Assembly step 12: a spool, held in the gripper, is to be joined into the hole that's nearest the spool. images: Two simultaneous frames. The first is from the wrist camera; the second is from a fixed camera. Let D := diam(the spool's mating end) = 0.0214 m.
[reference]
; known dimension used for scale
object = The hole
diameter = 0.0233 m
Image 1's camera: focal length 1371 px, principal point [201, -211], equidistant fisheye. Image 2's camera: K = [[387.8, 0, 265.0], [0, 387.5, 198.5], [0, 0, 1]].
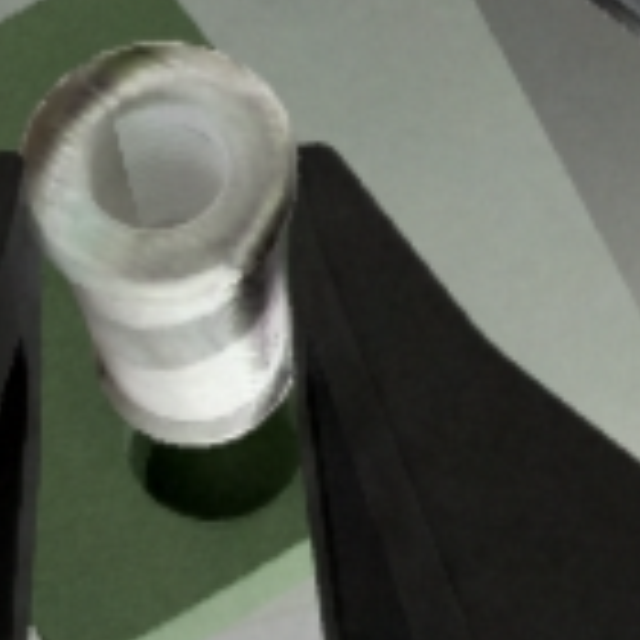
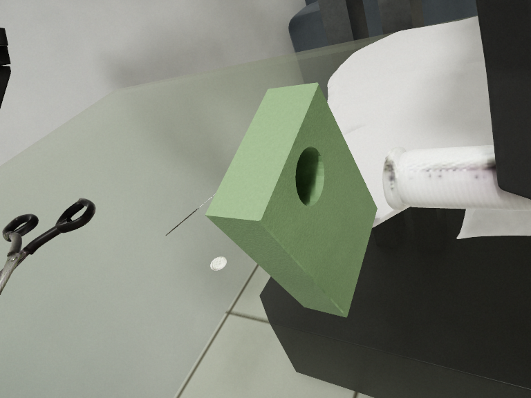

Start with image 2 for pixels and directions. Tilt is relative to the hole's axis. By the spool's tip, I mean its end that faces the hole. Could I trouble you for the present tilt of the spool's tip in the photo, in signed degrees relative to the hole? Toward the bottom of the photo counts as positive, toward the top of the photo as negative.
+3°
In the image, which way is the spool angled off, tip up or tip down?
Tip down
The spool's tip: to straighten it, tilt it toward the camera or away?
Toward, by 2°.
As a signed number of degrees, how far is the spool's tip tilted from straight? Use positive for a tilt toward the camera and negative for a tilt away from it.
-2°
